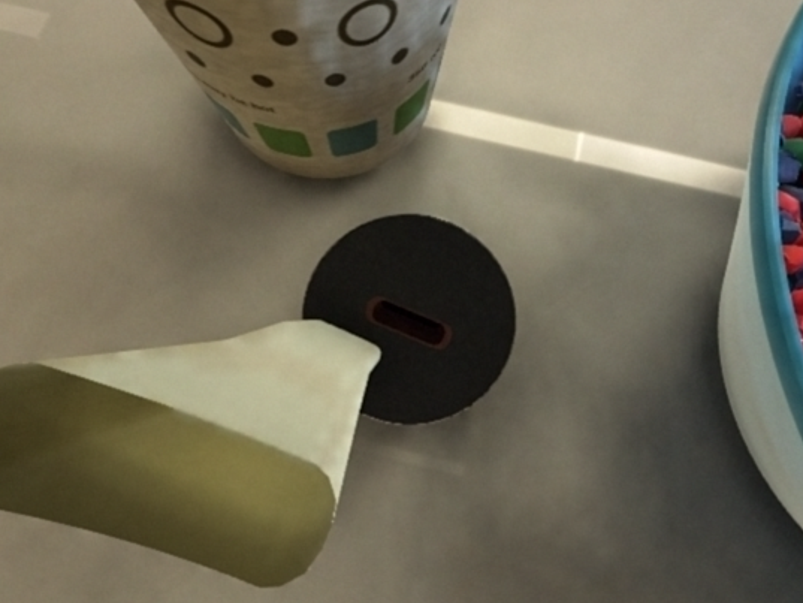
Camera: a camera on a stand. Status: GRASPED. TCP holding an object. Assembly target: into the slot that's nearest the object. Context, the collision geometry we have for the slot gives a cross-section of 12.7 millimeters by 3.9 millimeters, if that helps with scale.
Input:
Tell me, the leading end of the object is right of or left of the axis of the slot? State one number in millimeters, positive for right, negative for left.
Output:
-10

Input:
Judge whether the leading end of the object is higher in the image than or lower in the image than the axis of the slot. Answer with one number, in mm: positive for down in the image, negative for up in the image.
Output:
2

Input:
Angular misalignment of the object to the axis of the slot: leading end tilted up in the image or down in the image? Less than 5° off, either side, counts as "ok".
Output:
down

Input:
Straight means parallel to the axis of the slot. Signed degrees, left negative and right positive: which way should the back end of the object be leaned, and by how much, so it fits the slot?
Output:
-3°

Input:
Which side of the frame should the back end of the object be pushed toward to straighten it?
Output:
Left

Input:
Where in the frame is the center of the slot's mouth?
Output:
[408, 323]

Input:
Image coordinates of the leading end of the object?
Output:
[345, 342]

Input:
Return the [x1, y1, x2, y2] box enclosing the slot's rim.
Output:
[372, 300, 444, 345]

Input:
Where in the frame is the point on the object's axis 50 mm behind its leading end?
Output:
[272, 359]

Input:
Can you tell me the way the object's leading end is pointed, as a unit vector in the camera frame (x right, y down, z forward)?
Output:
[-0.06, 0.06, 1.00]

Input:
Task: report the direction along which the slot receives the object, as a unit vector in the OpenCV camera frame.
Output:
[0.00, -0.14, 0.99]

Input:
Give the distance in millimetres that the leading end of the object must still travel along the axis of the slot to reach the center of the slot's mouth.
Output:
Unclear when looking along the axis: about 3 to 14 mm. A side view would settle it.

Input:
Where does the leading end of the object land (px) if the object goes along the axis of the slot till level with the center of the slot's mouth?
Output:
[350, 335]

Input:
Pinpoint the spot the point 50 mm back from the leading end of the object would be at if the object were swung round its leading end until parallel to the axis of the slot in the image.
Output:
[235, 494]
